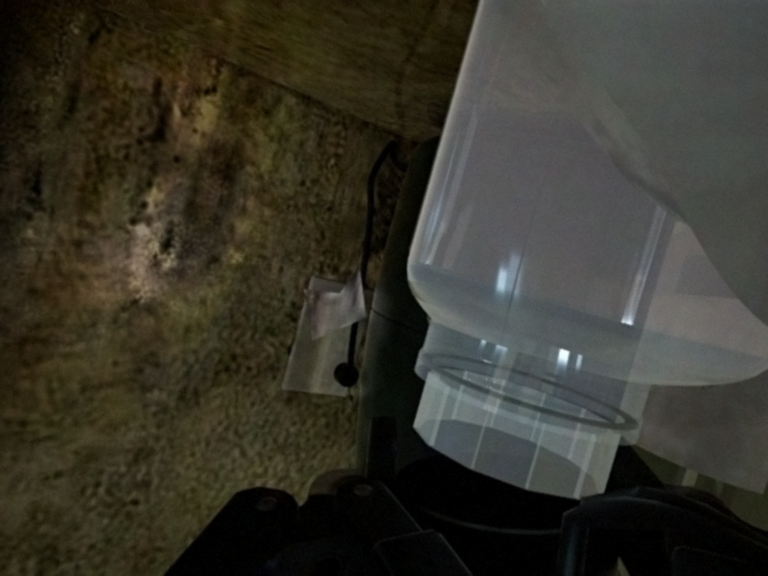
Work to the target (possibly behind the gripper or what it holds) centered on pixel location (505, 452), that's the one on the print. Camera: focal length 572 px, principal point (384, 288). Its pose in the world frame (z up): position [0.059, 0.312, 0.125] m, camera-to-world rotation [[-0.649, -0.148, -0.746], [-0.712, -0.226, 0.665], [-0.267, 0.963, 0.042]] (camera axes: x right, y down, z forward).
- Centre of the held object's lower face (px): (501, 485)
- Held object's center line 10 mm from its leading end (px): (500, 524)
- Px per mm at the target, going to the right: 4.1
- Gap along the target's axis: 7.5 mm
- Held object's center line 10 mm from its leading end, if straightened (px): (491, 522)
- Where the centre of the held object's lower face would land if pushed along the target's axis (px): (510, 457)
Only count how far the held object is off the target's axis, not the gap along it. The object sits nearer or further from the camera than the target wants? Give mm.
Nearer, 2.5 mm.
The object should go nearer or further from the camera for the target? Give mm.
Further, 2.5 mm.
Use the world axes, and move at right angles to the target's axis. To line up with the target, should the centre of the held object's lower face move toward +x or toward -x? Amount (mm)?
1.7 mm -x
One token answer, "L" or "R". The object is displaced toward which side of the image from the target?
R
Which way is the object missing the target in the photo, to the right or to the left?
It's missing it to the right.
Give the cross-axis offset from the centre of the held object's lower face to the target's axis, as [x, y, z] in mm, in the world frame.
[-1.7, 2.3, 0.0]
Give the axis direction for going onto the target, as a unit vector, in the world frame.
[0.00, 0.00, -1.00]
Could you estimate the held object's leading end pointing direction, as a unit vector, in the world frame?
[0.15, 0.19, -0.97]
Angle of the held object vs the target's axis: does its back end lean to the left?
No
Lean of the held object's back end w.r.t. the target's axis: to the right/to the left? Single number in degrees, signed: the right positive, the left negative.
14
